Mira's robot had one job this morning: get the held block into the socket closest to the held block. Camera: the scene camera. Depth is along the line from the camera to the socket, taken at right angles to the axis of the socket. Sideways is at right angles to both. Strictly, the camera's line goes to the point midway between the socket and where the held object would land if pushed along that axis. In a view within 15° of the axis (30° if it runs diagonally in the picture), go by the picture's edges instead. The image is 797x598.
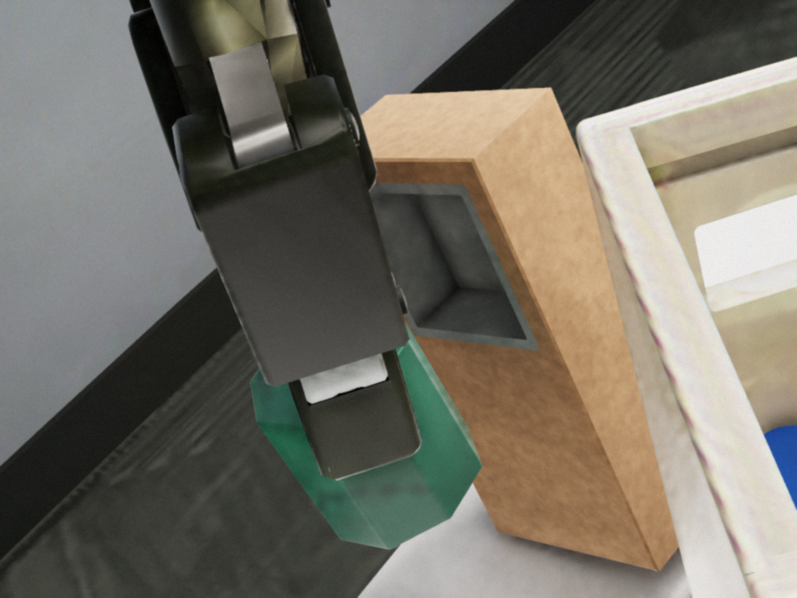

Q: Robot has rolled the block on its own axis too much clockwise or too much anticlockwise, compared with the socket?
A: clockwise
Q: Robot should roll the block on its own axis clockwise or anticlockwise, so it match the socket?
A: anticlockwise
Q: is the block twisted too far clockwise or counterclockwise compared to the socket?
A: clockwise
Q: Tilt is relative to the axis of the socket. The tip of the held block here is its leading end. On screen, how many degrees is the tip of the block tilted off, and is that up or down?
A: 8.8°, up
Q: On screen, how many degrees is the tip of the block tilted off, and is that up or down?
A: 8.8°, up
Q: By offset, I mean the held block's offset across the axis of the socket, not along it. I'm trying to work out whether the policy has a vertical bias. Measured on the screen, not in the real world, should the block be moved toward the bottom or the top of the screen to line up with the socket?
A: Top
